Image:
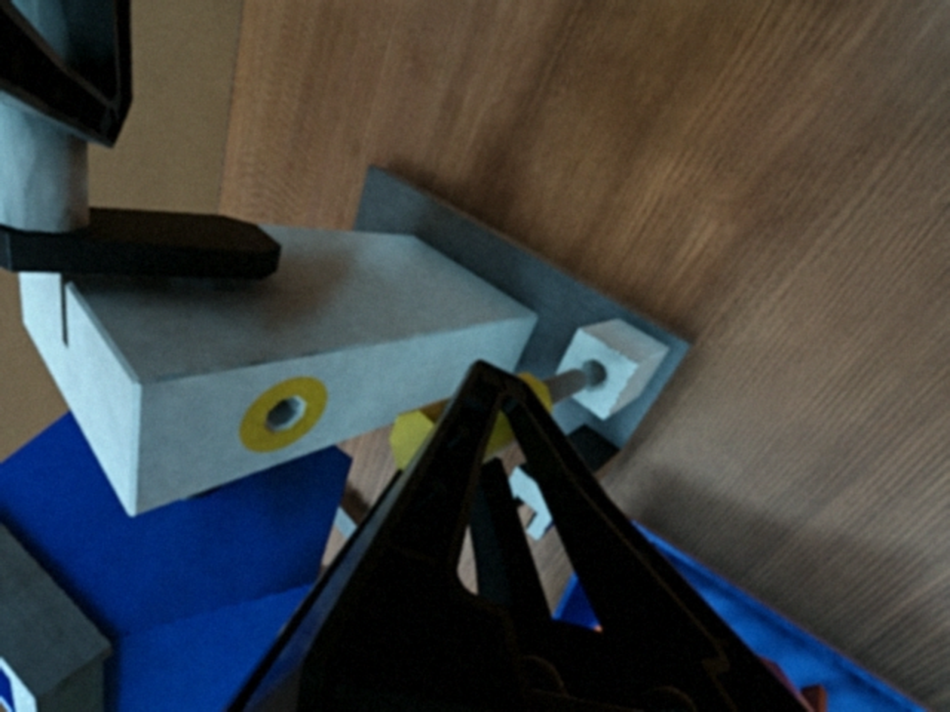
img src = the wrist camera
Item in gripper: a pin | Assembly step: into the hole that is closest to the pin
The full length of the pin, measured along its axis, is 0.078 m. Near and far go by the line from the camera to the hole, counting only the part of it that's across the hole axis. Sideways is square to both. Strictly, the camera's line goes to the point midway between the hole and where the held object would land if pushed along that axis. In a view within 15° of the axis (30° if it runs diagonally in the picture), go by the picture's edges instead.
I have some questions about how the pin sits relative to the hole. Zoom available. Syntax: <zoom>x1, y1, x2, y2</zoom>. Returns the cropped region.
<zoom>510, 300, 660, 450</zoom>
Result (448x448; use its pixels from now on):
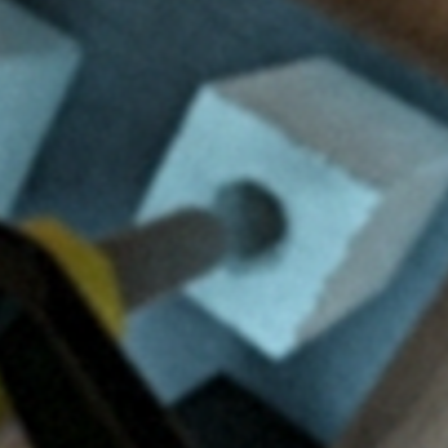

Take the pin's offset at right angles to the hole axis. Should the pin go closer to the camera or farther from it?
Farther
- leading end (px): (213, 232)
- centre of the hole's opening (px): (241, 222)
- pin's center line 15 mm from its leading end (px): (151, 260)
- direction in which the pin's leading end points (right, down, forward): [0.61, -0.15, 0.78]
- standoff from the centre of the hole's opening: 11 mm
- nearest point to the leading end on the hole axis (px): (201, 240)
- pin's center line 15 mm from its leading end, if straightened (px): (152, 259)
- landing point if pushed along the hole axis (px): (252, 214)
